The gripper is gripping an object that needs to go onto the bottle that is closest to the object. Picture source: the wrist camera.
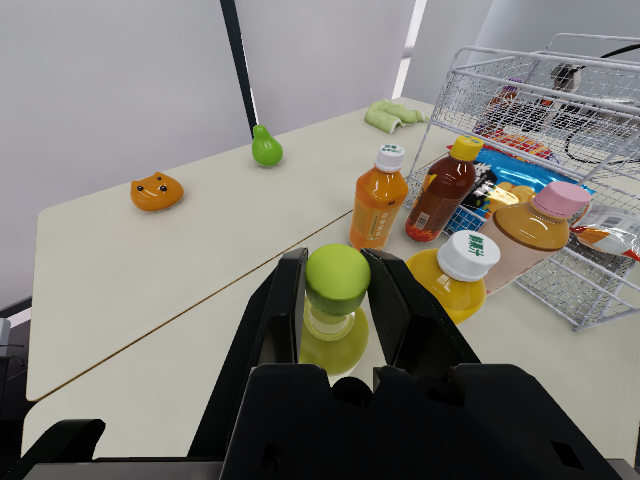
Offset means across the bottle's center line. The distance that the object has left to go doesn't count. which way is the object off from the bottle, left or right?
right
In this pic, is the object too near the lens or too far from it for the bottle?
Too far
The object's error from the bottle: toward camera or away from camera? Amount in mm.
Away from camera, 1.7 mm.
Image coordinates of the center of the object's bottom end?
x=334, y=287
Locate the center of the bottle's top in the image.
x=330, y=301
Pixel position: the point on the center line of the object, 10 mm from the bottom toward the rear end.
x=336, y=277
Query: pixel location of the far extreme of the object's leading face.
x=337, y=263
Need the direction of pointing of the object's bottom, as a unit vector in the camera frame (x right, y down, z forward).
[-0.01, 0.64, 0.77]
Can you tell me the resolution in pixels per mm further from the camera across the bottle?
1.7
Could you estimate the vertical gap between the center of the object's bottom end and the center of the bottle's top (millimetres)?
14.1
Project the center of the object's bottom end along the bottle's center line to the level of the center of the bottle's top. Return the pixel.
x=333, y=299
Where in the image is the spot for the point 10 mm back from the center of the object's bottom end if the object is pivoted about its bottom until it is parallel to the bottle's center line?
x=336, y=277
